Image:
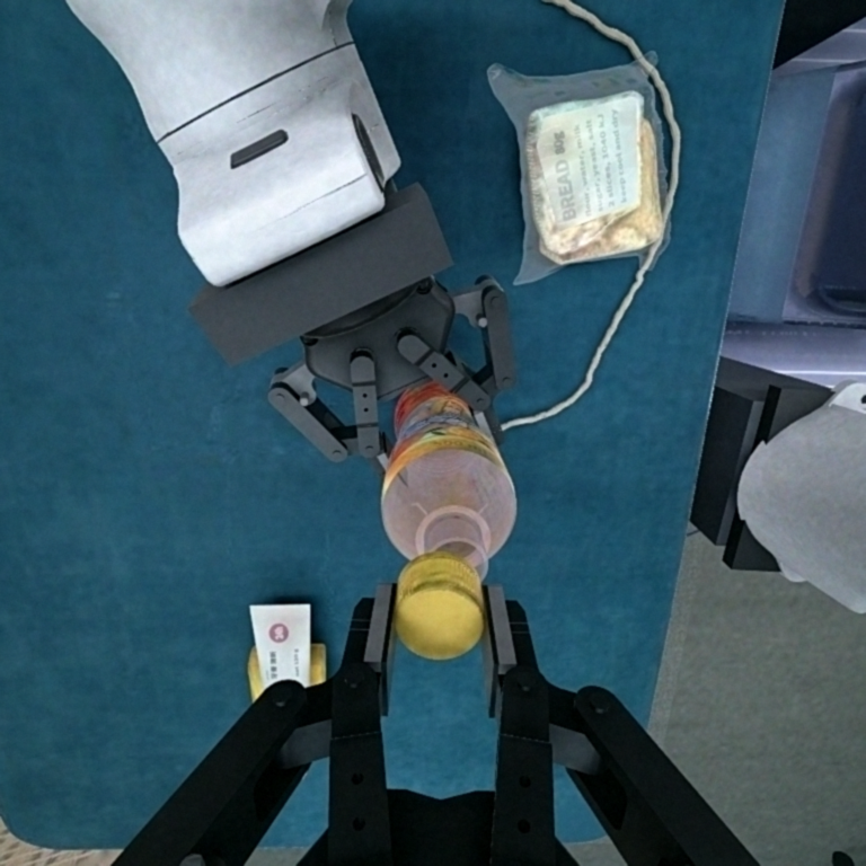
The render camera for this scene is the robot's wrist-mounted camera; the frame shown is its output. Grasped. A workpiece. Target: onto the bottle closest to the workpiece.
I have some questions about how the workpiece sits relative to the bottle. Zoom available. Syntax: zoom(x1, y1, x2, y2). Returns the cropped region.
zoom(330, 480, 530, 680)
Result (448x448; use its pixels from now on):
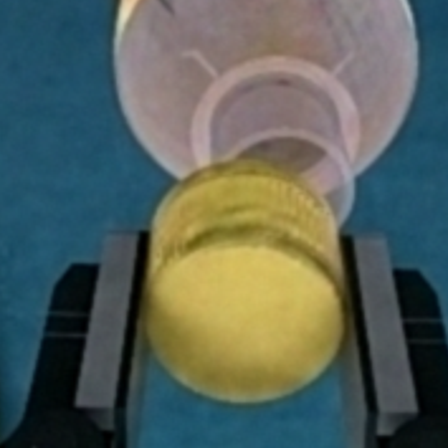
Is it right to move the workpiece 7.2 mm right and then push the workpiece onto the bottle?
Yes. It's already straight, so go ahead.
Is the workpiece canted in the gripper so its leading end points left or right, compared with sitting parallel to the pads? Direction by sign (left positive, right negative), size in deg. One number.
0
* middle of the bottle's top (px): (283, 191)
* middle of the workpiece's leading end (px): (244, 242)
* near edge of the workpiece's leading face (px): (236, 159)
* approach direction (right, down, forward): [-0.02, -0.30, 0.95]
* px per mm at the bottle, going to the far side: 5.0
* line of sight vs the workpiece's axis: 34 degrees
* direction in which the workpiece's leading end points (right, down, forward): [0.00, -0.29, 0.96]
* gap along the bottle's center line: 15.4 mm
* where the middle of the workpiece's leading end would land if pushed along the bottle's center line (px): (241, 190)
